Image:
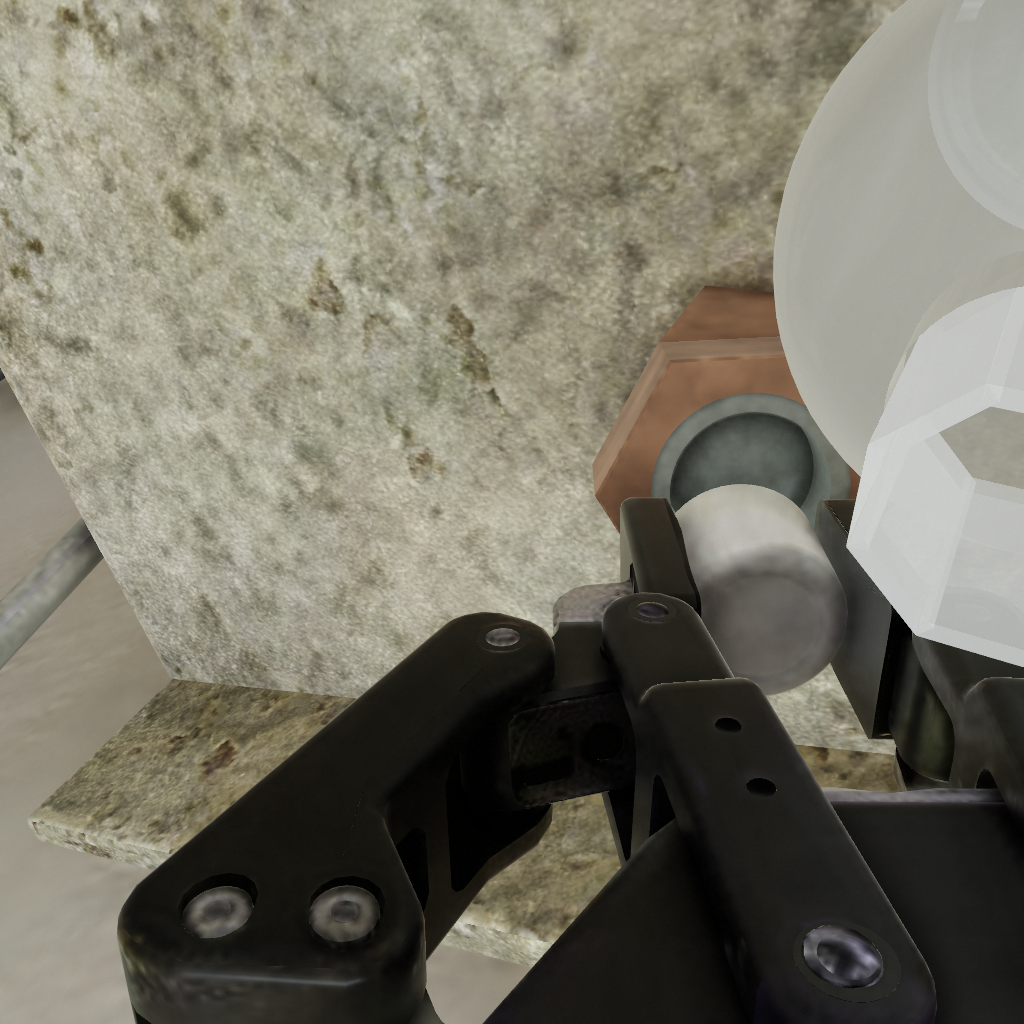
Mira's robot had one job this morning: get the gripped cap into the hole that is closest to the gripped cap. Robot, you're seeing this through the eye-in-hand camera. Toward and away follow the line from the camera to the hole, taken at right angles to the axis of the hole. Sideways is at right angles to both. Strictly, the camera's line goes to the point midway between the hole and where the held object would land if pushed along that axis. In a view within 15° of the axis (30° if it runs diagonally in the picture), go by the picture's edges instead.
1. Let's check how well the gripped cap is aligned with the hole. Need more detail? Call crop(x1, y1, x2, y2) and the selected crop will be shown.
crop(530, 350, 870, 690)
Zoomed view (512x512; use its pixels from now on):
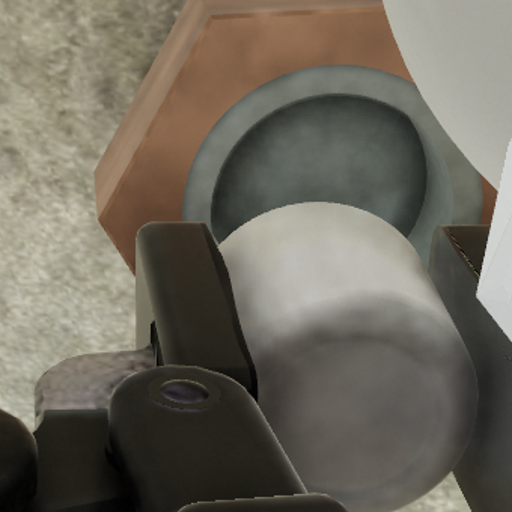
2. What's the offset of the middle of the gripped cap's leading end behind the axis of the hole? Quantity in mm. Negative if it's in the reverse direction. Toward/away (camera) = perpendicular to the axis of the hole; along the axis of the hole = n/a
2
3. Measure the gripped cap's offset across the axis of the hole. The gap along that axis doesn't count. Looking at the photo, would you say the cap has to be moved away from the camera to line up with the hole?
No
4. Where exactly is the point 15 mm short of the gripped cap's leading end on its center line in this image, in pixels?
(332, 374)
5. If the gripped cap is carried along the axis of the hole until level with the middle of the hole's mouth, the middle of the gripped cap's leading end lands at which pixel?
(281, 251)
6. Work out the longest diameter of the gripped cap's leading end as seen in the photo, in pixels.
243
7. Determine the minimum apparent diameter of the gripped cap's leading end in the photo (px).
212
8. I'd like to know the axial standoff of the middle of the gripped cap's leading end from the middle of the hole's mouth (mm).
23
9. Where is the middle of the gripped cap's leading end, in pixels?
(309, 311)
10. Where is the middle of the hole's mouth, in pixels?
(331, 211)
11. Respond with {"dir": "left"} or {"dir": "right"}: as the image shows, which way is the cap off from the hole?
{"dir": "left"}
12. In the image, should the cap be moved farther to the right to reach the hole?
Yes
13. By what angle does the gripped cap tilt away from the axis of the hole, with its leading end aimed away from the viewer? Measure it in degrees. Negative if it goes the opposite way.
-6
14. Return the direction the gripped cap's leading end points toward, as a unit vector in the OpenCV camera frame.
[0.04, -0.39, 0.92]
